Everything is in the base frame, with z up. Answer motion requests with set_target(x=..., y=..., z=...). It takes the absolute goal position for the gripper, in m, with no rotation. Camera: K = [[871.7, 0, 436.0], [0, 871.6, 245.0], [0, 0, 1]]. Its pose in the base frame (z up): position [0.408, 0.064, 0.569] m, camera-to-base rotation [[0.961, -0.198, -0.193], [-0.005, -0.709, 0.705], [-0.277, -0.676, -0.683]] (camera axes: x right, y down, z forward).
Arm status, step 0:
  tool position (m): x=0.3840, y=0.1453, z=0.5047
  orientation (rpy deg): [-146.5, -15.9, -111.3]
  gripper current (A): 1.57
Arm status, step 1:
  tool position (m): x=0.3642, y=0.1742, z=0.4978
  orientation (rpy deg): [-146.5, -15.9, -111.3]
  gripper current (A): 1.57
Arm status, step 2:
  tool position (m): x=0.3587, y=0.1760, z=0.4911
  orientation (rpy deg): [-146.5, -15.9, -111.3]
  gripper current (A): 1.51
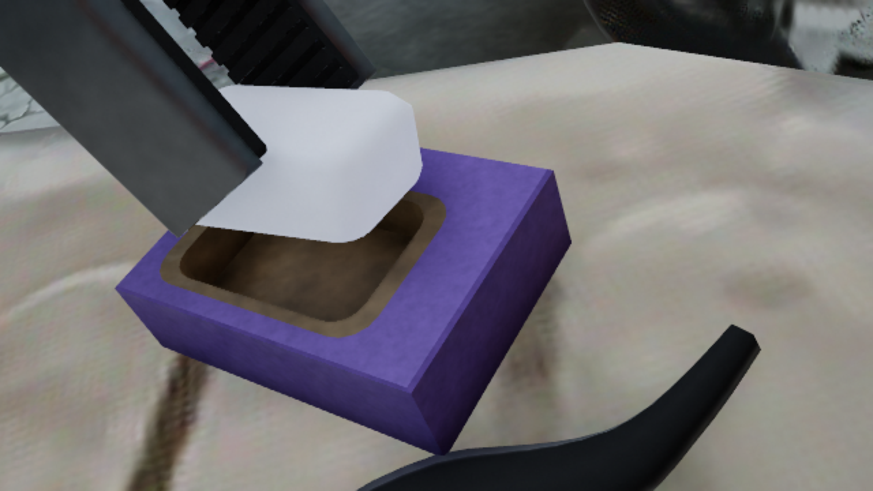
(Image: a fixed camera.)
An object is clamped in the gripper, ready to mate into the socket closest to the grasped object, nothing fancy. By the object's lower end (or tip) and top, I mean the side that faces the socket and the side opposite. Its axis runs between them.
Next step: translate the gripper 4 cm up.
set_target(x=0.3587, y=0.1760, z=0.5311)
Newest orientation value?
[-146.5, -15.9, -111.3]
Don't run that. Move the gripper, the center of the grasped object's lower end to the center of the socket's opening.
set_target(x=0.3570, y=0.1726, z=0.4852)
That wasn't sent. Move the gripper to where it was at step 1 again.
set_target(x=0.3642, y=0.1742, z=0.4978)
